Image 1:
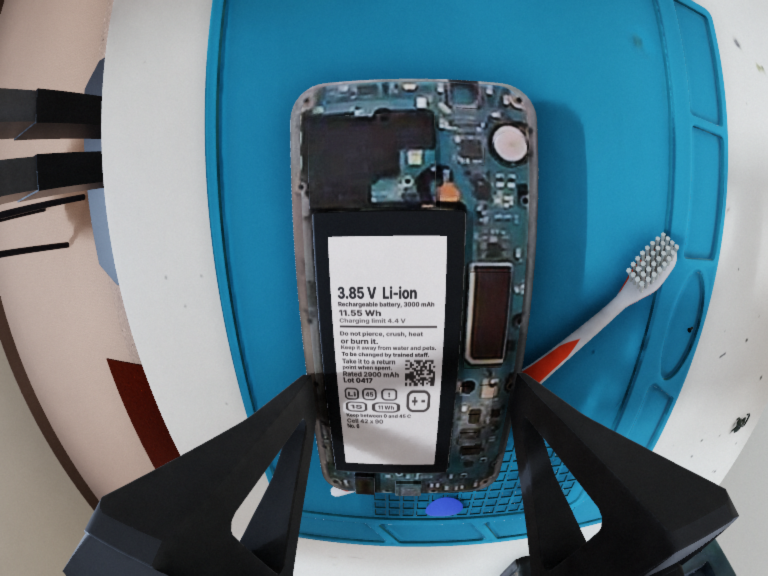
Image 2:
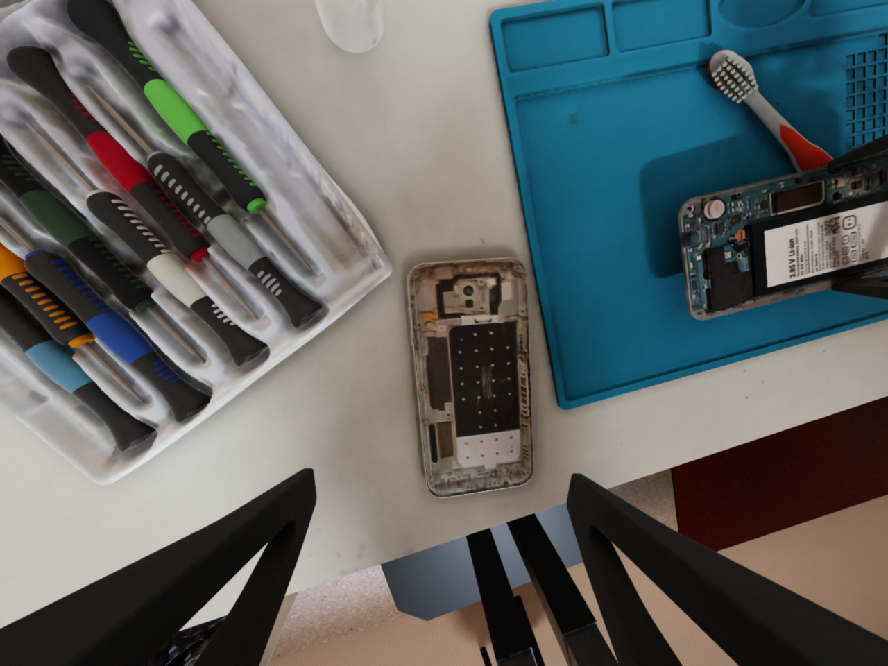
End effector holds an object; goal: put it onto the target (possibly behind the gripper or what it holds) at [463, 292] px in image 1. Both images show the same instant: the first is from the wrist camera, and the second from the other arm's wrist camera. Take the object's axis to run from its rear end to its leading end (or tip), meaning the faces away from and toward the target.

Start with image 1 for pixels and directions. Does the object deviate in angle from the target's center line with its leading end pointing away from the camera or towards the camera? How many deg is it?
away, 3 degrees

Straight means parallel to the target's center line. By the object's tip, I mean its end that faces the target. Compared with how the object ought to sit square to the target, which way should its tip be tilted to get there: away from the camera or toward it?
Toward it

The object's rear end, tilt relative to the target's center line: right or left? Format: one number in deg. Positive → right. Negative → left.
+1

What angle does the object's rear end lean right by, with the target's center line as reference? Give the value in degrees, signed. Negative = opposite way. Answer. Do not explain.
+1

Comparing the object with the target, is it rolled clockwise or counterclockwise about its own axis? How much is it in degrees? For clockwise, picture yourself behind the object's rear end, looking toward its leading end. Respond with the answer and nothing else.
counterclockwise, 1 degree
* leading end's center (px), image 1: x=415, y=328
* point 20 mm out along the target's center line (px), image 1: x=473, y=313
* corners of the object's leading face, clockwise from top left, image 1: x=292, y=88, x=533, y=88, x=494, y=486, x=325, y=485
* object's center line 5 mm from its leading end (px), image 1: x=416, y=334
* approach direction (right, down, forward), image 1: [0.06, -0.31, 0.95]
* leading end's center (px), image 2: x=799, y=235
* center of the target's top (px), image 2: x=745, y=215
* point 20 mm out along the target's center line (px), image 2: x=784, y=206
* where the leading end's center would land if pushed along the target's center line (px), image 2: x=751, y=242
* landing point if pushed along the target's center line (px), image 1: x=413, y=299

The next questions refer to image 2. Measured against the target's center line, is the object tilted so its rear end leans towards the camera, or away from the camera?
towards
